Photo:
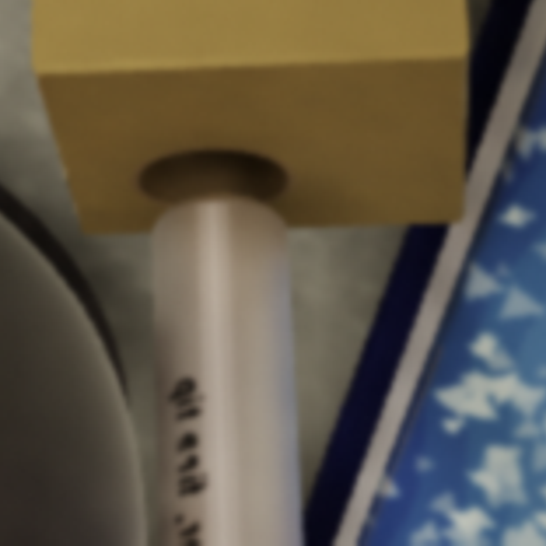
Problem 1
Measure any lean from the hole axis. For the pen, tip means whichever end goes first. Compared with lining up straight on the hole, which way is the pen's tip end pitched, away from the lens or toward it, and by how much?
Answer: Away from the lens, 6°
